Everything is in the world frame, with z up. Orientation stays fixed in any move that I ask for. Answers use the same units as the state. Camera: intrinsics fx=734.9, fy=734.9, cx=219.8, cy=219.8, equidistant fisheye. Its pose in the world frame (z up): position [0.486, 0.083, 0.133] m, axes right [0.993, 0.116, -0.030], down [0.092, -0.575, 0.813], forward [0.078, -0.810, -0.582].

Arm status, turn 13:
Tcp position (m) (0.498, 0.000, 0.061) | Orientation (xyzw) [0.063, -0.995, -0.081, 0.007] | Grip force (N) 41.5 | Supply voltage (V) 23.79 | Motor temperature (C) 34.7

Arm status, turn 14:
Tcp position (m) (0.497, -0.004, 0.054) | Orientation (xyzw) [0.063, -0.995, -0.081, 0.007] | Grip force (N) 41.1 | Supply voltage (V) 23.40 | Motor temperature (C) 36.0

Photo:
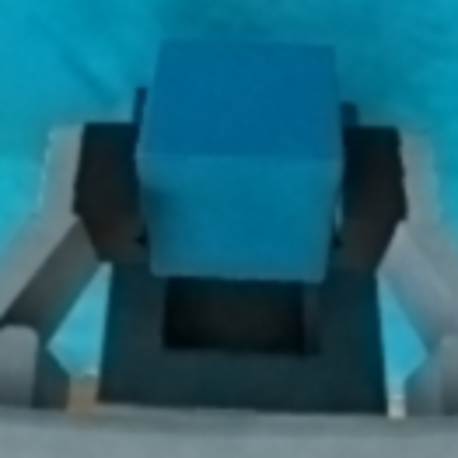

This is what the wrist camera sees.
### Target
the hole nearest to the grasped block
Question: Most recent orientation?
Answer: [0.063, -0.995, -0.081, 0.007]
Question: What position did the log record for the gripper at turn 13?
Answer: (0.498, 0.000, 0.061)
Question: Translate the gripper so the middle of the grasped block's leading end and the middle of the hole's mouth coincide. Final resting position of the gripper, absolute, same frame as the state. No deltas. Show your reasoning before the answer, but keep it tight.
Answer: Now at (0.497, -0.004, 0.054)
Move by (0.003, -0.023, 0.000)
x: 0.497 + 0.003 = 0.500
y: -0.004 - 0.023 = -0.027
z: 0.054 + 0.000 = 0.054
Answer: (0.500, -0.027, 0.054)
